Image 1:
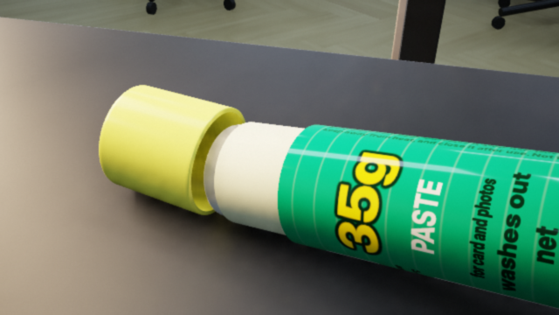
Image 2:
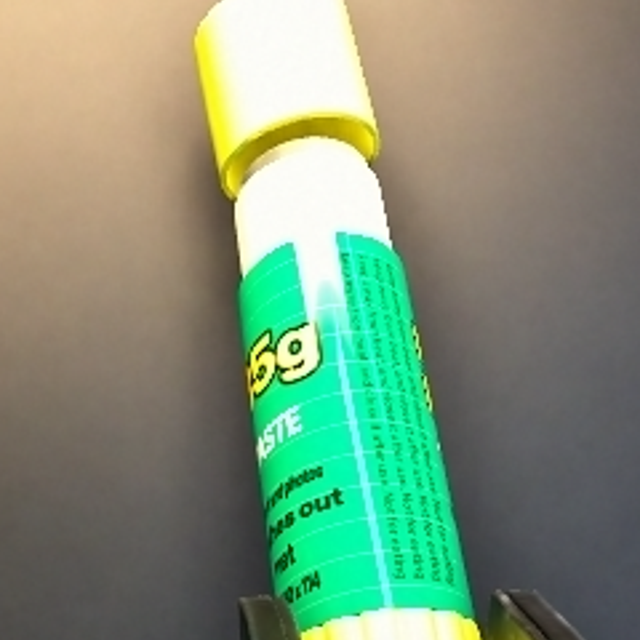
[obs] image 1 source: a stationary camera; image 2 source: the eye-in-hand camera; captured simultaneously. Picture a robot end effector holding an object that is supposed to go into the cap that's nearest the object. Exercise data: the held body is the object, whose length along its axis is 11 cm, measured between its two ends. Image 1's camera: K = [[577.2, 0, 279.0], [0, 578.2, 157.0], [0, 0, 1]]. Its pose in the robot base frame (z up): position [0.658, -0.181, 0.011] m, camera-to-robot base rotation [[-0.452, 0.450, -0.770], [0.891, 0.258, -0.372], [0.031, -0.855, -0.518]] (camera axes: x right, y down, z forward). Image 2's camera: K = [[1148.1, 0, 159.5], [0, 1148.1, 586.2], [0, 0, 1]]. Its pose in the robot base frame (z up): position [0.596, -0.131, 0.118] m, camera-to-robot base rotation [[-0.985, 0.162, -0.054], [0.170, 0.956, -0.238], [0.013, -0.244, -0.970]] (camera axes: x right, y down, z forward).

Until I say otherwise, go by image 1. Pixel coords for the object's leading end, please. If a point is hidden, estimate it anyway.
(232, 170)

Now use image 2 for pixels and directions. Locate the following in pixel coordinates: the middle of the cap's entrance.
(299, 164)

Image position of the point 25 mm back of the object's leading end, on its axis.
(320, 291)

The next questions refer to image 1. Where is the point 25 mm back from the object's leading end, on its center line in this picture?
(312, 184)

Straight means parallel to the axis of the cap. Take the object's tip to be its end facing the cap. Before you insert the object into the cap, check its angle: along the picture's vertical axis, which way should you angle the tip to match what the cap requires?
Up

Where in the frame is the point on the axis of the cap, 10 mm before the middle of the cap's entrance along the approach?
(252, 172)

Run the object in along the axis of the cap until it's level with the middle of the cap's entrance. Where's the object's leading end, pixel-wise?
(220, 166)

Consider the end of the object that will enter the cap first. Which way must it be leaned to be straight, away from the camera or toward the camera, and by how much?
Toward the camera, 11°

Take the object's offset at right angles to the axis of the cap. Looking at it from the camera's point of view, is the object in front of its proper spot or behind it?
behind

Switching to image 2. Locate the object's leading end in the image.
(303, 186)

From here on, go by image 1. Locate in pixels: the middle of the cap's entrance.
(220, 162)

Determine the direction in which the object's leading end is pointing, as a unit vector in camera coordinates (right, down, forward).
[-0.83, -0.13, 0.54]

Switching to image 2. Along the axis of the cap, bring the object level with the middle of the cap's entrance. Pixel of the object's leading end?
(299, 169)

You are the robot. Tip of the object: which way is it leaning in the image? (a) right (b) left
a

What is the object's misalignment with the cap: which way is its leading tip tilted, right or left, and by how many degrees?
Right, 3 degrees
